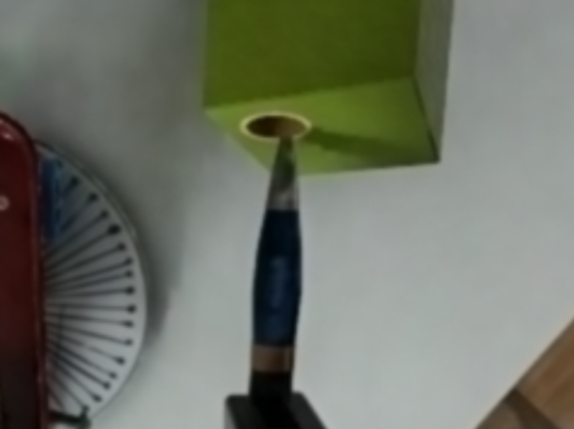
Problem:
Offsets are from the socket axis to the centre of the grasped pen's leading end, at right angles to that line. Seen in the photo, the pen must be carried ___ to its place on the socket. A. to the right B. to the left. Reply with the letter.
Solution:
B
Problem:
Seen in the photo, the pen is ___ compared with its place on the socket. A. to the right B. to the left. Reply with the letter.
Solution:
A
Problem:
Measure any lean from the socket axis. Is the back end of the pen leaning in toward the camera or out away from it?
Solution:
away
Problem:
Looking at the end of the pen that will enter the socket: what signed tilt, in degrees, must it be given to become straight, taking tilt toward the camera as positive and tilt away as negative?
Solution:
-15°
